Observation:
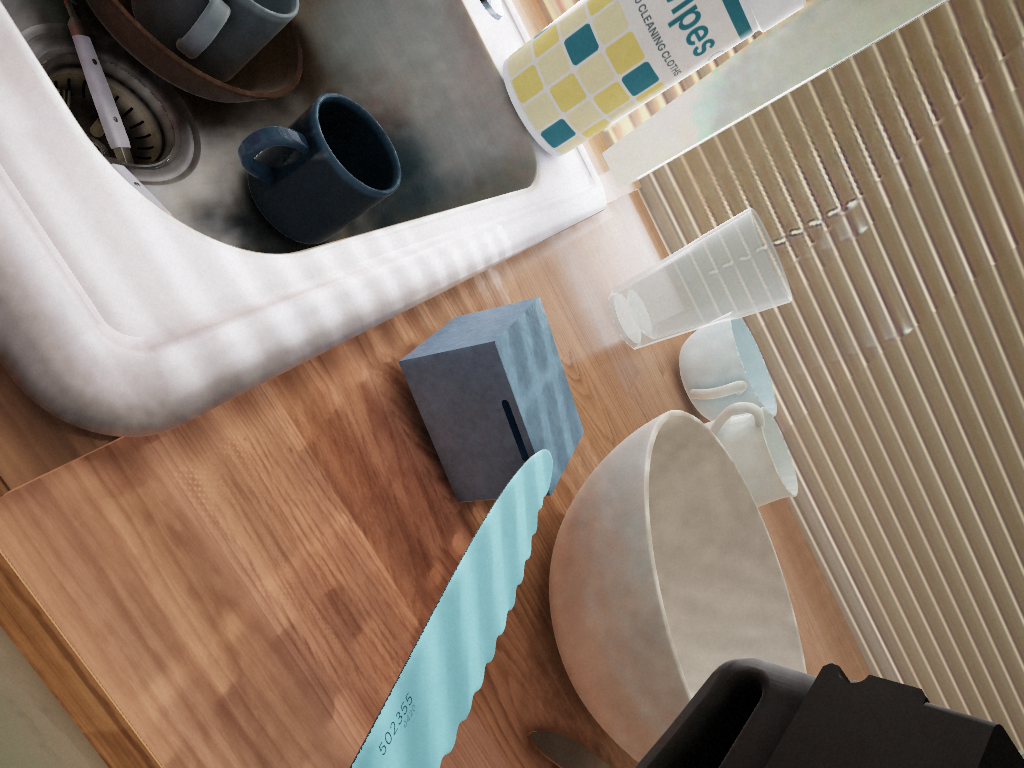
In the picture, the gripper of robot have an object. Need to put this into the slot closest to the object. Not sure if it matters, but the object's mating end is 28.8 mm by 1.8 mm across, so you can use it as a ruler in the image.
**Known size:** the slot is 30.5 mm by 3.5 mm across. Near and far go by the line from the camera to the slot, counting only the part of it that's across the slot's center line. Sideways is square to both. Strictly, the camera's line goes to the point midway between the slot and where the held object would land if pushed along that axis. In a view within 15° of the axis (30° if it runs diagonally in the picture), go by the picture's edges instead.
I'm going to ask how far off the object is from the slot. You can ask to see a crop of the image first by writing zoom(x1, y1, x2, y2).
zoom(370, 360, 690, 680)
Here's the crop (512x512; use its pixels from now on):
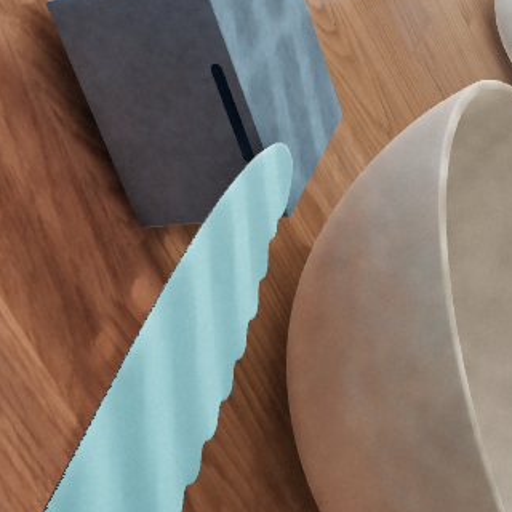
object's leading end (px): (289, 154)
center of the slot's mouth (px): (232, 114)
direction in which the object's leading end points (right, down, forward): [0.35, -0.45, 0.82]
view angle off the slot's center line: 37 deg
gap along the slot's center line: 3.3 mm
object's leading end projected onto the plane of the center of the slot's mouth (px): (293, 147)
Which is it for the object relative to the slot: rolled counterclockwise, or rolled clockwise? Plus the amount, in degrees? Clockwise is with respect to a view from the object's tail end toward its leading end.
6 deg clockwise
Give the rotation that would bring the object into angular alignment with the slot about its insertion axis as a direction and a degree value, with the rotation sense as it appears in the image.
anticlockwise 6 deg
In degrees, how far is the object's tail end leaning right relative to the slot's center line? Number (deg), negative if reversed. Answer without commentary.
1
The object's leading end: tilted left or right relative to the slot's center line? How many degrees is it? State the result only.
1 deg left
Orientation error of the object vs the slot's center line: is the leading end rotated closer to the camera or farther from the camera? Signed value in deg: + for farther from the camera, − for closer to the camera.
-1
